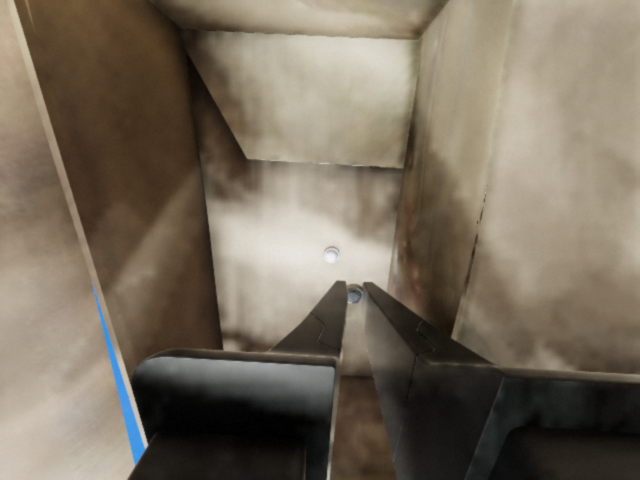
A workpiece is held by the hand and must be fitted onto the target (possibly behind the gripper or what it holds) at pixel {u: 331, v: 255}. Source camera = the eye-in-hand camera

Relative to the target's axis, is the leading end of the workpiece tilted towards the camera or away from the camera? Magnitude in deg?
Hard to tell from this view: somewhere between 19 degrees towards and 18 degrees away. I'd look again from closer, or from another side.
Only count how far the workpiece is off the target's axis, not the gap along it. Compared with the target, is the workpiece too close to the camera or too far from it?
Too far
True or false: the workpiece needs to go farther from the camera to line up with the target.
False
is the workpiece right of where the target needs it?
yes
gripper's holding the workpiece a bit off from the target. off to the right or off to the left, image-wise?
to the right
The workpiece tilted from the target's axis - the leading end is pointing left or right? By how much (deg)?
Can't tell exactly from this view: probably between 25 degrees left and 9 degrees right. A closer look or another angle would help.
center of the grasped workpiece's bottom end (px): (353, 291)
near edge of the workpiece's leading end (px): (351, 283)
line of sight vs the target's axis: 23 degrees
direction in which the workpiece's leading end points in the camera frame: [0.04, -0.42, 0.91]
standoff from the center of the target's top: 28.4 mm
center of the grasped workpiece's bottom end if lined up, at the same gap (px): (333, 281)
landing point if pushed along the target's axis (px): (347, 264)
